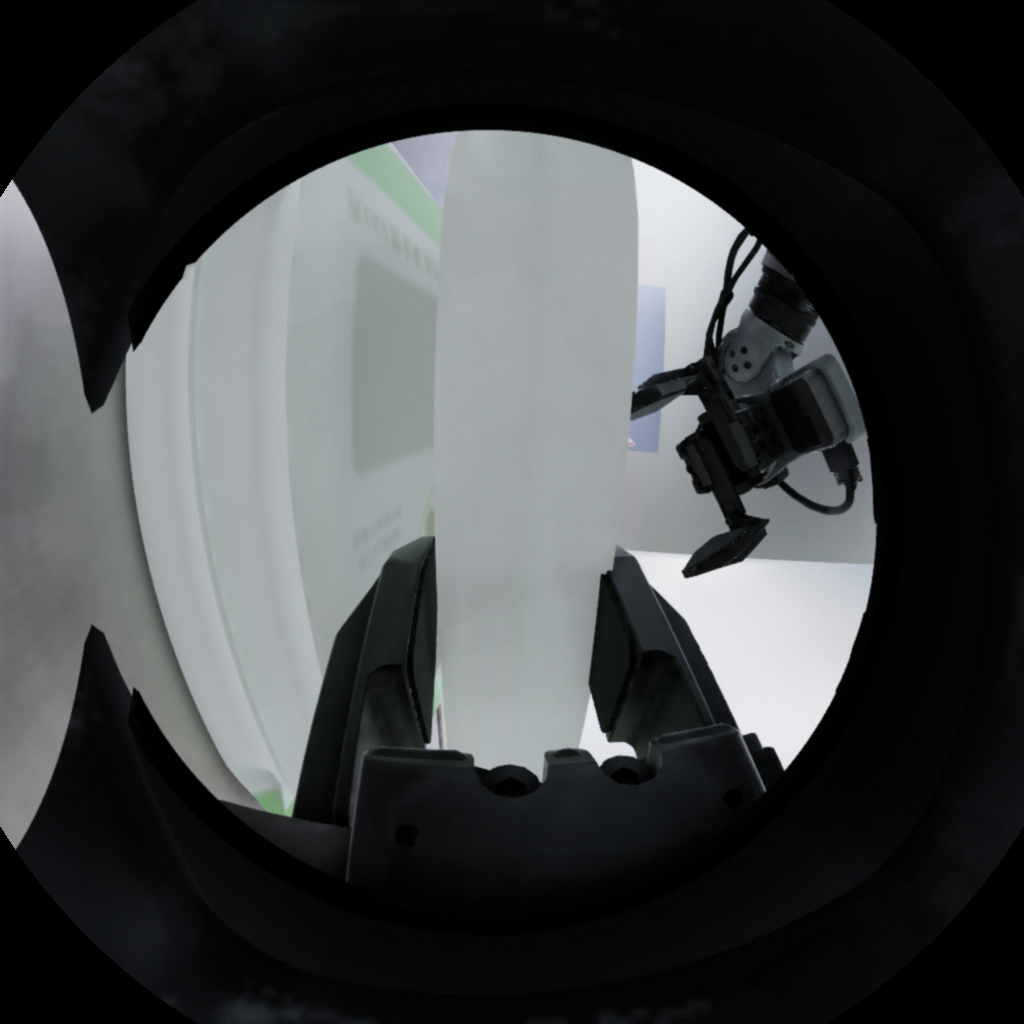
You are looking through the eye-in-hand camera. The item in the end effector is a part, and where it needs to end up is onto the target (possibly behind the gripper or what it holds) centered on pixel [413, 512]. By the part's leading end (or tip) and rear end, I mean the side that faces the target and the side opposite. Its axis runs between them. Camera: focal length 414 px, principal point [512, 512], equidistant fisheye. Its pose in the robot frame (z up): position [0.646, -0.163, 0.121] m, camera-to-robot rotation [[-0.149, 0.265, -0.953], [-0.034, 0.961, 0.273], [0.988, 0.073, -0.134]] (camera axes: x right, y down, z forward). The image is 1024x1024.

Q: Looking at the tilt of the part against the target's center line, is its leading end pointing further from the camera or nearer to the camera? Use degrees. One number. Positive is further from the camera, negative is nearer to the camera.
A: -13

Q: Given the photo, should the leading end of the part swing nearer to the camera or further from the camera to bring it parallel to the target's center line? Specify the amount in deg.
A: 13° further

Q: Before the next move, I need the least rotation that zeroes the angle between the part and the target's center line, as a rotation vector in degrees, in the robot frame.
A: [0, 13, 0]

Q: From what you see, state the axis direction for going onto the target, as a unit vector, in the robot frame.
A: [0.00, 0.00, -1.00]

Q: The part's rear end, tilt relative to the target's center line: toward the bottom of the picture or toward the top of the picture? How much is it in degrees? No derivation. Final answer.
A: 4° up

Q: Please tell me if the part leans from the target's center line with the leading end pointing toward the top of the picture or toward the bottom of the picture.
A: down

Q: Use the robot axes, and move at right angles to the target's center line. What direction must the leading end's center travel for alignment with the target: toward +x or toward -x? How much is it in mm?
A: 3 mm -x

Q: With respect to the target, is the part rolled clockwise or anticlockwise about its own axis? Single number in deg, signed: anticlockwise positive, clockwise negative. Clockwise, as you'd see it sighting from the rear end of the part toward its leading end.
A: 2

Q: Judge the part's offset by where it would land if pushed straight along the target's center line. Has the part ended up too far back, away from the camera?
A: No

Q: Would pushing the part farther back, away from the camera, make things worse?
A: No

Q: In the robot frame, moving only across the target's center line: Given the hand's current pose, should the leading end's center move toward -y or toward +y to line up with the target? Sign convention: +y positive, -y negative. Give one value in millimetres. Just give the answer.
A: 0
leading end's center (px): [453, 517]
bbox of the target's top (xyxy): [305, 171, 466, 824]
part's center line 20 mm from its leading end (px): [511, 517]
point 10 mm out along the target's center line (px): [439, 514]
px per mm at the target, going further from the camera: 1.0
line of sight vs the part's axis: 87°
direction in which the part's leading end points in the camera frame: [-1.00, -0.01, -0.09]
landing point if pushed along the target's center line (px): [410, 513]
